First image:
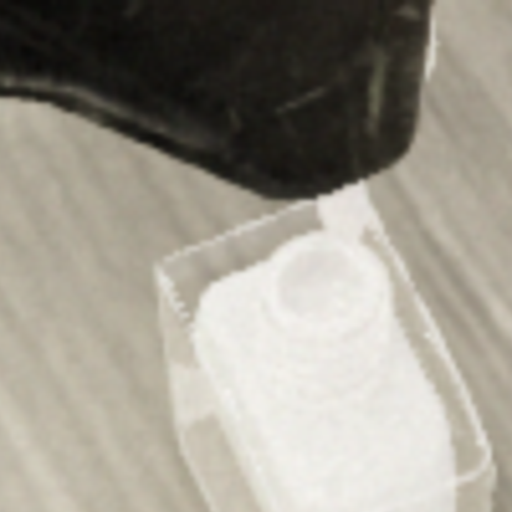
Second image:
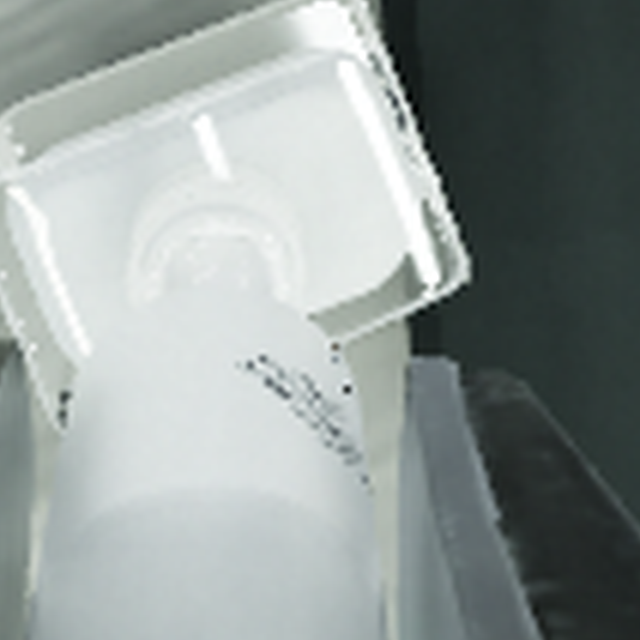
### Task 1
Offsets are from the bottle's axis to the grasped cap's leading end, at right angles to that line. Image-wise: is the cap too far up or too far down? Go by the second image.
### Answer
Too far up
